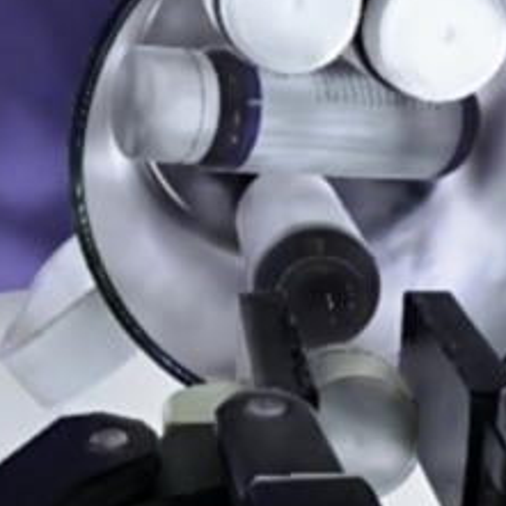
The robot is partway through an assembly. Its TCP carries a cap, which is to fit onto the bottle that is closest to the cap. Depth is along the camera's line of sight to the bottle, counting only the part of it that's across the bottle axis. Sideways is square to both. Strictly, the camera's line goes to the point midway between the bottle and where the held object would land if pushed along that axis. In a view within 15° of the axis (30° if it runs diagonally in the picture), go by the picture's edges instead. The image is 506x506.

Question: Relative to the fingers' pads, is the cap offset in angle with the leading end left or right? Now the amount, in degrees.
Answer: 0°
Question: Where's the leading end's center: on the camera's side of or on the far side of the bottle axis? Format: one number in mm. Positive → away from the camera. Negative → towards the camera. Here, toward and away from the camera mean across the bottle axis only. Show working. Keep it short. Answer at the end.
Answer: Leading end at (339, 407), bottle at (323, 306)
Gap along the axis ≈ 25.4 mm
Pushed straight on, it lands at (320, 351)
Its miss has a component of 41.1 px away from the camera
Scale that way ≈ 5.26 px/mm
Offset = 41.1 / 5.26 = 7.8 mm
=> 7.8
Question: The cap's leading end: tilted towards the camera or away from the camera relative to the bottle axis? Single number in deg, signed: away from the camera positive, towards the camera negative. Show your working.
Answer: If it were straight, the cap would be seen about 25° from end-on
It's seen about 24° from end-on
Its back end leans 25 - 24 = 1° towards the camera, so its leading end points away from the camera
=> 1
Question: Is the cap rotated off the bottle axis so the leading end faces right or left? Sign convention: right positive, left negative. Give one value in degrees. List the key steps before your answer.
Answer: Leading end at (339, 407)
10 mm back along its center line: (350, 432)
If it were straight, that would be at (348, 434)
The difference has a component of 3.1 px right
At about 6.73 px/mm, that's 3.1 / 6.73 = 0.5 mm
Its back end leans asin(0.5 / 10) = 3° that way, so its leading end points left
=> -3
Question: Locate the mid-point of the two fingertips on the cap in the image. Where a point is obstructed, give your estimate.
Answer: (339, 350)
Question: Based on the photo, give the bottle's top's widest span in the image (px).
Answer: 92 px
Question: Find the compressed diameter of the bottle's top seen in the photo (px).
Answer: 85 px
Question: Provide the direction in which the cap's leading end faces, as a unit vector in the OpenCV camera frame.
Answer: [-0.06, -0.32, 0.95]
